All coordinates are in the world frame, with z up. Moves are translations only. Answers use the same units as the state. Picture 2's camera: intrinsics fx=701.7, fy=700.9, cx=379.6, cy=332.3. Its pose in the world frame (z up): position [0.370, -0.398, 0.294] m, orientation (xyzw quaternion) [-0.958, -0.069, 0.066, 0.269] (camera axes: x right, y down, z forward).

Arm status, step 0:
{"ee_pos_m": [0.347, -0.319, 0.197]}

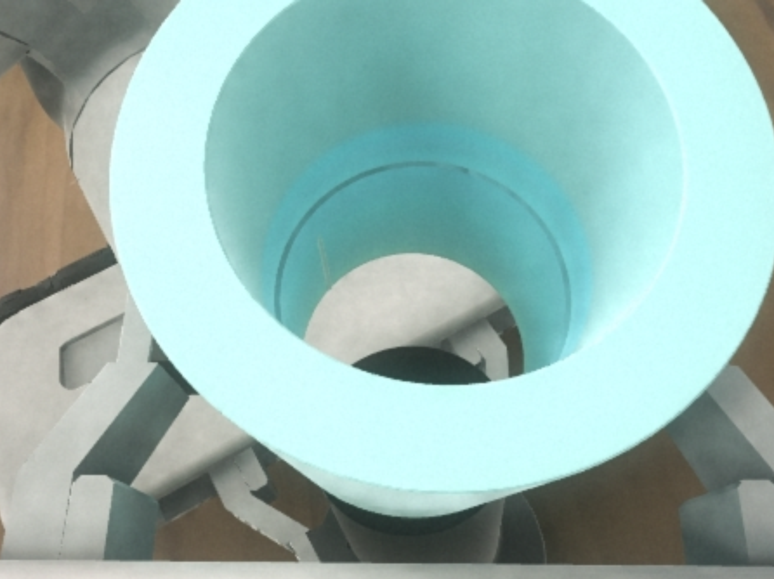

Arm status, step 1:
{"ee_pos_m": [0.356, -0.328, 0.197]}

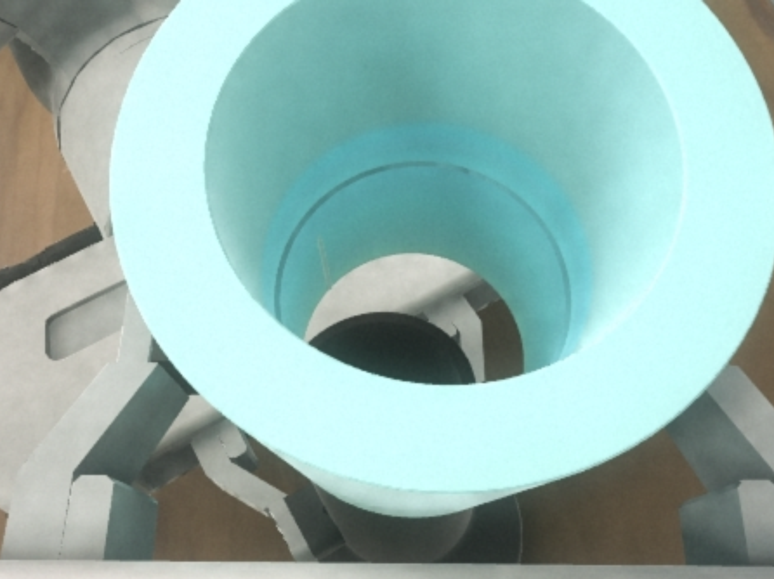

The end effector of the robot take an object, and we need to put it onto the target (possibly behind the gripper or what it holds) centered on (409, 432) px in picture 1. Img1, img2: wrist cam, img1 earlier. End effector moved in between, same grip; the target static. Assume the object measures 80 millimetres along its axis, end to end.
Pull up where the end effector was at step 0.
[0.347, -0.319, 0.197]
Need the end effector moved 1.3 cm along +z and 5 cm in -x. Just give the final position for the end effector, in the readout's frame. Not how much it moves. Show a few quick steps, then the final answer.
Now at [0.356, -0.328, 0.197]
Move by [-0.050, 0.000, 0.013]
x: 0.356 - 0.050 = 0.306
y: -0.328 + 0.000 = -0.328
z: 0.197 + 0.013 = 0.210
Answer: [0.306, -0.328, 0.210]
